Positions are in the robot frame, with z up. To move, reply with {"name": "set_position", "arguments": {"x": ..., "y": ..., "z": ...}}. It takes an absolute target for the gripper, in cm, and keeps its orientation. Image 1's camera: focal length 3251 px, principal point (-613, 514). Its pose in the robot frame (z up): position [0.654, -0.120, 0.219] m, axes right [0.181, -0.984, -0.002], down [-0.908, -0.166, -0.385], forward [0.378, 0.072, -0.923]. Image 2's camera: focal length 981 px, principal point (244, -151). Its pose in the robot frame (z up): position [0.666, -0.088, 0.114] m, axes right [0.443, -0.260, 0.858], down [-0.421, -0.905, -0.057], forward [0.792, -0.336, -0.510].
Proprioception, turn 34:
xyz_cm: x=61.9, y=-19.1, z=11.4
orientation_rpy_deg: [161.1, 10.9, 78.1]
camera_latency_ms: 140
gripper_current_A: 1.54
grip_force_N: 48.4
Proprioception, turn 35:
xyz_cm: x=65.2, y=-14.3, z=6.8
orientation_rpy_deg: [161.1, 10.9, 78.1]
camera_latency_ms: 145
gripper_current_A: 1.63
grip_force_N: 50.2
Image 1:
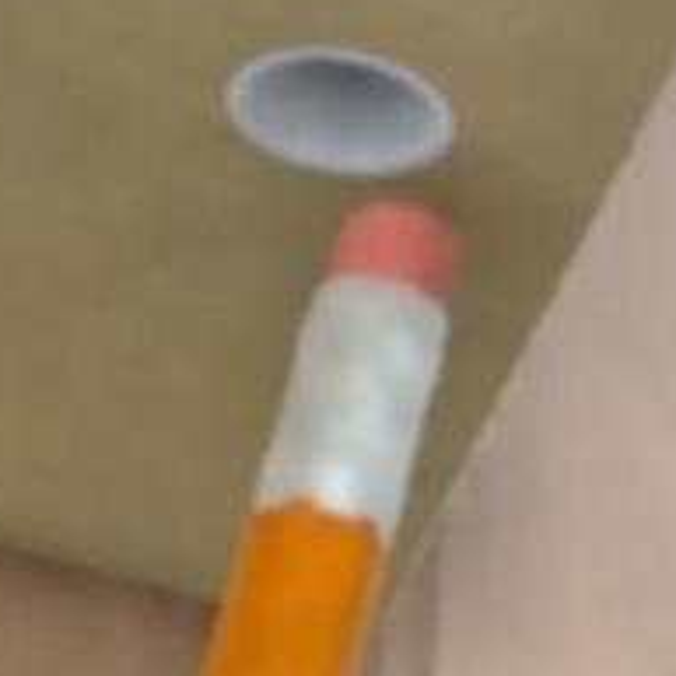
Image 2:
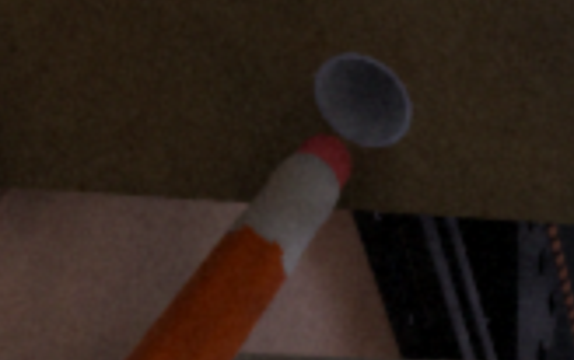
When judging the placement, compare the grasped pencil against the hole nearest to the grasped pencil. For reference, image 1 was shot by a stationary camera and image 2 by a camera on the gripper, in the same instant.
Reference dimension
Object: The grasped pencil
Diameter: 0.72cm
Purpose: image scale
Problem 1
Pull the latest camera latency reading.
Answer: 145 ms

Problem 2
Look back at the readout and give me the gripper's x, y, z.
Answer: x=65.2, y=-14.3, z=6.8

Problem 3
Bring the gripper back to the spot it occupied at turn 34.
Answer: {"name": "set_position", "arguments": {"x": 61.9, "y": -19.1, "z": 11.4}}

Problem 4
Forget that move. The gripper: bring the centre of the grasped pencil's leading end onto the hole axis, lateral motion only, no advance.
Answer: {"name": "set_position", "arguments": {"x": 65.3, "y": -13.8, "z": 7.2}}

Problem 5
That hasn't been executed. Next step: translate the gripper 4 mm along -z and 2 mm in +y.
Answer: {"name": "set_position", "arguments": {"x": 65.2, "y": -14.1, "z": 6.4}}
